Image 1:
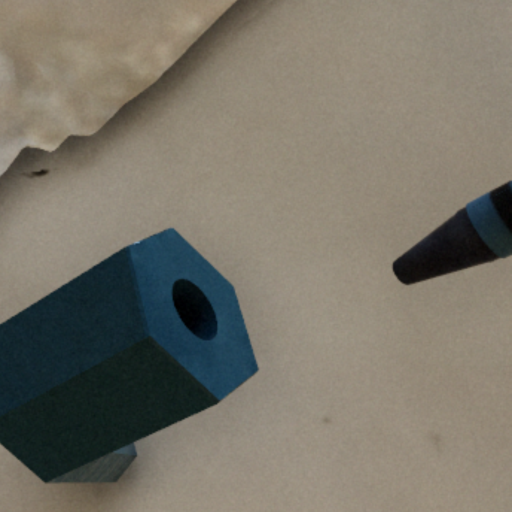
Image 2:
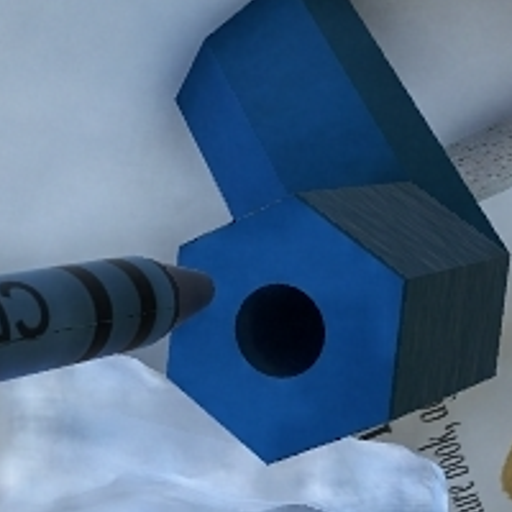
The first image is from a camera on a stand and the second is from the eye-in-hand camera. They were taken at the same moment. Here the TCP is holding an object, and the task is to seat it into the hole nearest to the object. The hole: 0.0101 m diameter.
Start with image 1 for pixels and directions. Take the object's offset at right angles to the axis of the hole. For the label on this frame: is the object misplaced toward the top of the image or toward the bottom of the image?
Bottom
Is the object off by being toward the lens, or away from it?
Away from the lens, 0.8 mm.
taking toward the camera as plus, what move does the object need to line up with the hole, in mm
+0.8 mm
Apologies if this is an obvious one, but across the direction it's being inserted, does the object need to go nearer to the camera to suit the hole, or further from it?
nearer
